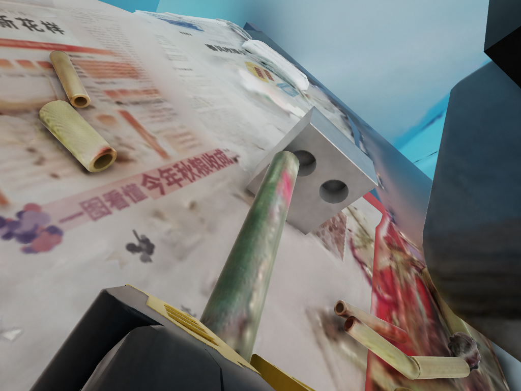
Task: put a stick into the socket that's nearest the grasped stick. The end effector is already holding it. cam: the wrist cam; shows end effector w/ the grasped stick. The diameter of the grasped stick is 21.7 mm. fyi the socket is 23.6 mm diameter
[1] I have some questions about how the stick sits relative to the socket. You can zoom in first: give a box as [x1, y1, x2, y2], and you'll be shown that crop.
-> [240, 120, 350, 230]
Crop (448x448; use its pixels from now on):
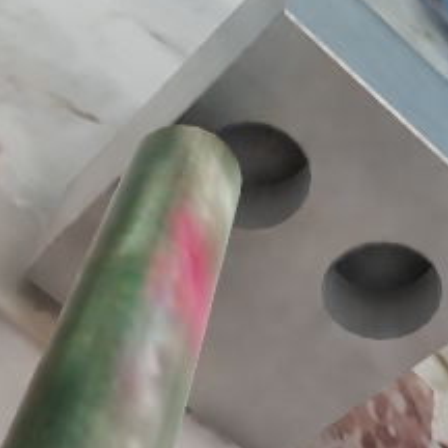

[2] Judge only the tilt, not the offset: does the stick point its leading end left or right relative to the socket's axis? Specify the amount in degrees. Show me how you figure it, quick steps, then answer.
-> Leading end at (184, 177)
50 mm back along its center line: (132, 324)
If it were straight, that would be at (133, 327)
The difference has a component of 1.6 px left
At about 6.54 px/mm, that's 1.6 / 6.54 = 0.2 mm
Its tail end leans asin(0.2 / 50) = 0° that way
=> 0°

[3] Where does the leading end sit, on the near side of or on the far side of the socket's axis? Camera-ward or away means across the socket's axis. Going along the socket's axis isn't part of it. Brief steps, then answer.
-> Leading end at (184, 177), socket at (249, 177)
Gap along the axis ≈ 9.1 mm
Pushed straight in, it lands at (191, 155)
Its miss has a component of 5.7 px to the near side
Scale that way ≈ 4.57 px/mm
Offset = 5.7 / 4.57 = 1.2 mm
=> near side

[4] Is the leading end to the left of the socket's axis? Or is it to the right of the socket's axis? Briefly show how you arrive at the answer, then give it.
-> Leading end at (184, 177), socket at (249, 177)
Gap along the axis ≈ 9.1 mm
Pushed straight in, it lands at (191, 155)
Its miss has a component of 61.8 px left
Scale that way ≈ 5.12 px/mm
Offset = 61.8 / 5.12 = 12.1 mm
=> left
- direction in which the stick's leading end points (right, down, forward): [0.23, -0.54, 0.81]
